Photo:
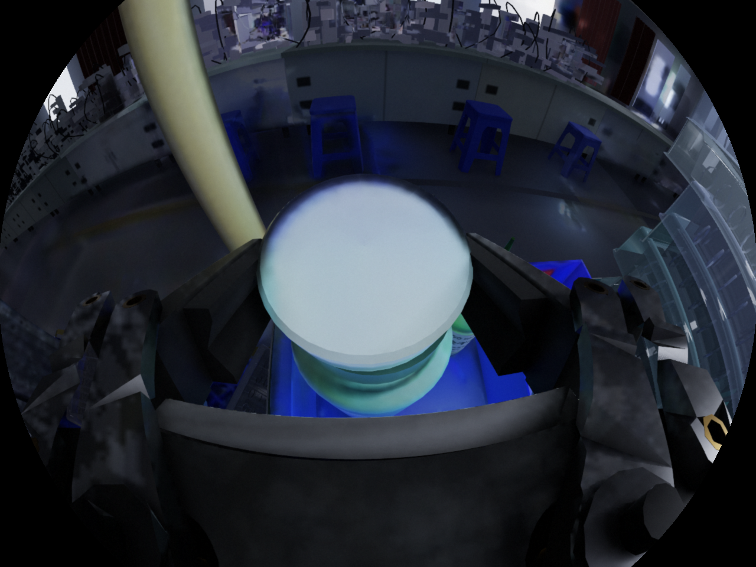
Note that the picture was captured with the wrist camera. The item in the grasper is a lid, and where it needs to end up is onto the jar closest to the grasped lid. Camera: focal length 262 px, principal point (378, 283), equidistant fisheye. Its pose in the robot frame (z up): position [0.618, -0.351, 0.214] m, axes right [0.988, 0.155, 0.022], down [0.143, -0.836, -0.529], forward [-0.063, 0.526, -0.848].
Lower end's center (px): (365, 276)
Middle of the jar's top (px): (372, 293)
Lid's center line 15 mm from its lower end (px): (364, 254)
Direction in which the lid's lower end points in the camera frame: [-0.03, 0.42, 0.91]
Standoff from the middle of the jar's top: 5.6 mm
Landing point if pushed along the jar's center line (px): (365, 284)
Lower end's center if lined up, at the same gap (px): (372, 285)
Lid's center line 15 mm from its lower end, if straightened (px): (364, 249)
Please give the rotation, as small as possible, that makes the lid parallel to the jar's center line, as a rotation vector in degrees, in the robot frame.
[-7, -1, 0]
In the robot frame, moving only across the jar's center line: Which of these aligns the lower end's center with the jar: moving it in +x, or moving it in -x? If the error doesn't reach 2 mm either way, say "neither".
+x
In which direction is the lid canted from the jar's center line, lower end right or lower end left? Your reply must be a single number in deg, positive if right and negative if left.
0
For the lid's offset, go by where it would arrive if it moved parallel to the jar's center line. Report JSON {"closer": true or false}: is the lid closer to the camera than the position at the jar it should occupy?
{"closer": false}
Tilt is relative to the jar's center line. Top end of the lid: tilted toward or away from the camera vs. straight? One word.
toward
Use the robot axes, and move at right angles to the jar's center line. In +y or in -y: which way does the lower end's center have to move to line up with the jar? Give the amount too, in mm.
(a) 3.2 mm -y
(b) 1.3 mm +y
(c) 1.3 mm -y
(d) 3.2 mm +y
a
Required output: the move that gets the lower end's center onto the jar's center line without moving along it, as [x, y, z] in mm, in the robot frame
[3.3, -3.2, 0.0]
